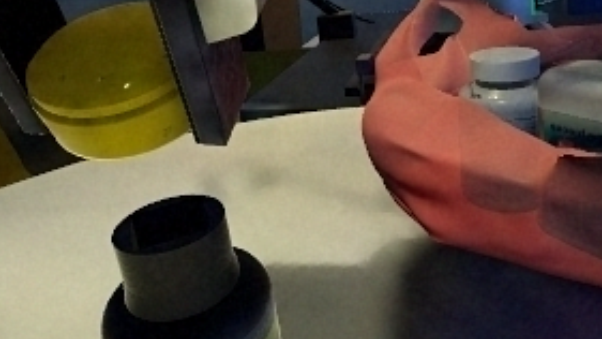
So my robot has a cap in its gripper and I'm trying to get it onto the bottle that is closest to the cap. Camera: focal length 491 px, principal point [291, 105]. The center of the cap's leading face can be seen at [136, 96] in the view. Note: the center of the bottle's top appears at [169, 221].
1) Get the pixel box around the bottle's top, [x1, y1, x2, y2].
[111, 193, 224, 255]

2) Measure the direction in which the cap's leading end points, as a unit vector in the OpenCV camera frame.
[0.11, 0.73, 0.68]

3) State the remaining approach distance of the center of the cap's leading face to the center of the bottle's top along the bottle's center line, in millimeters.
39.2 mm

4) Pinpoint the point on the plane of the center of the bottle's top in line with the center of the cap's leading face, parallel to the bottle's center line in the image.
[170, 238]

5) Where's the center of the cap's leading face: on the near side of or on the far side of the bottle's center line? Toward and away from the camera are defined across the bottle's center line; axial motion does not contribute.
Near side

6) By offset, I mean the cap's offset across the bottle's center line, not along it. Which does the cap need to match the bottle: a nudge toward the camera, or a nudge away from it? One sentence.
It needs a nudge away from the camera.

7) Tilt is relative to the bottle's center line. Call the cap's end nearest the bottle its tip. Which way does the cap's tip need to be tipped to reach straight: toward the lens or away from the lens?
Toward the lens, by 24.4°.

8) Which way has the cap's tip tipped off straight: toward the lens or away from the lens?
Away from the lens, by 24.4°.

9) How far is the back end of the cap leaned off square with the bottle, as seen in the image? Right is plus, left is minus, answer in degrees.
-7.9°

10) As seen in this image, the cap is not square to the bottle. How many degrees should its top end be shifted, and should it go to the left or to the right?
7.9 degrees, to the right

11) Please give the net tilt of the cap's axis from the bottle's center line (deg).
25.6 degrees
